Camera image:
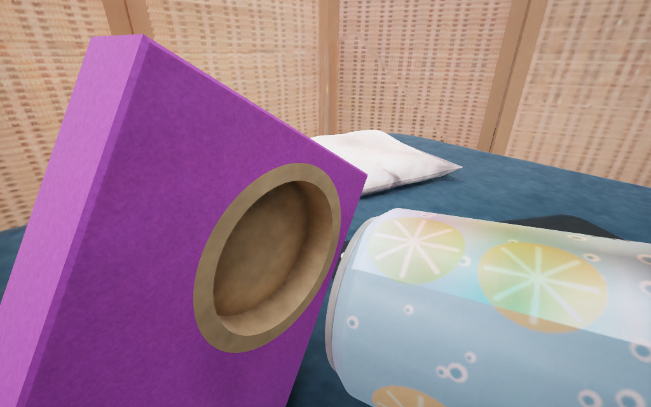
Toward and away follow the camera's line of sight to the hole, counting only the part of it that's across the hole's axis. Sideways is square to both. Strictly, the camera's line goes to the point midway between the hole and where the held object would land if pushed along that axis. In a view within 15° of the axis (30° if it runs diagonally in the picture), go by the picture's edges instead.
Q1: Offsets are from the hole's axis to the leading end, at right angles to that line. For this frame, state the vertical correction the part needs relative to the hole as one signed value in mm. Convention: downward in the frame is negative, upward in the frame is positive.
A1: -2.9 mm

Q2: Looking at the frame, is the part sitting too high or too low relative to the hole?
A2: Too high

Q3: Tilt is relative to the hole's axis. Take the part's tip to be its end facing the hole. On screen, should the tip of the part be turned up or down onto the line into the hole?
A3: up

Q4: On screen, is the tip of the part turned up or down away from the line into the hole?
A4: down

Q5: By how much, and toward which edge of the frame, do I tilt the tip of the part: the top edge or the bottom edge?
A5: 9.5° toward the top edge
